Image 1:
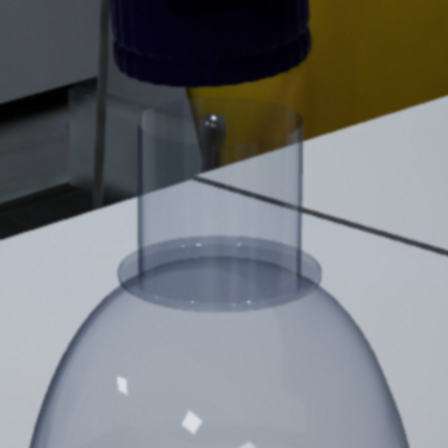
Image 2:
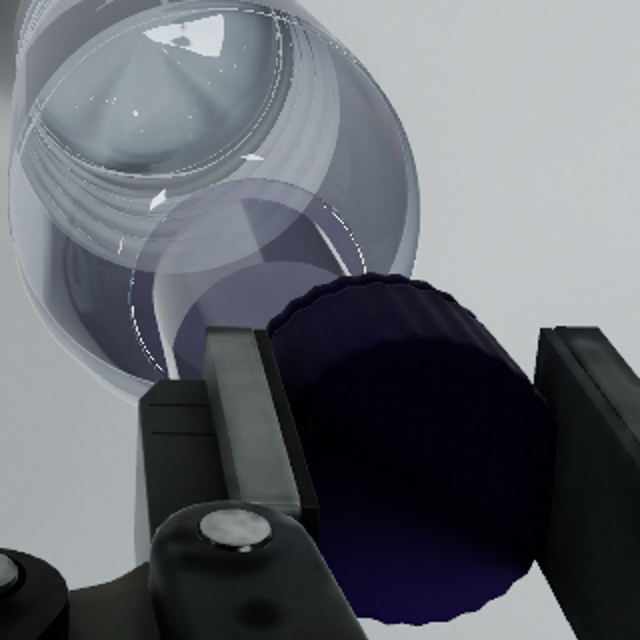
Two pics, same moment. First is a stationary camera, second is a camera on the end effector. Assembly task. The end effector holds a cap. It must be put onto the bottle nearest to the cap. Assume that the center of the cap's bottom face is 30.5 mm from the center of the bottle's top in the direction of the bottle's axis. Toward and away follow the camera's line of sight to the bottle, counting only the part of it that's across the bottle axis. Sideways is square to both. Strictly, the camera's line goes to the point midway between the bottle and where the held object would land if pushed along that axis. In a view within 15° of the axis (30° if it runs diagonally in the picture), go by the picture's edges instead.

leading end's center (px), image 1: (212, 57)
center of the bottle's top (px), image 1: (219, 268)
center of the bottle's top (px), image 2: (250, 297)
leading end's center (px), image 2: (370, 401)
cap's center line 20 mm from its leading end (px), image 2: (407, 466)
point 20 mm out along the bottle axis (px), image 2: (274, 353)
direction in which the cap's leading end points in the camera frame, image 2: [-0.06, -0.15, 0.99]
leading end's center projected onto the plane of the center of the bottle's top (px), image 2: (321, 308)
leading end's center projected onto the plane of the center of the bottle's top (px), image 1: (212, 247)

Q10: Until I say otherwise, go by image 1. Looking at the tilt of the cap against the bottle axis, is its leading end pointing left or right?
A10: right

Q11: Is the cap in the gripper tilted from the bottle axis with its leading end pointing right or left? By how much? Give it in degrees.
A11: right, 4 deg

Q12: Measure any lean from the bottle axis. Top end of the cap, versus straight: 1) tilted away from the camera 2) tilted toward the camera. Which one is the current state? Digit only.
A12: 2

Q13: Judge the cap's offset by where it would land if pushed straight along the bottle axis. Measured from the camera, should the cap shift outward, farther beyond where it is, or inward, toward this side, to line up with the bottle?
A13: Inward

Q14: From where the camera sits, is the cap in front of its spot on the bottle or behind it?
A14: behind
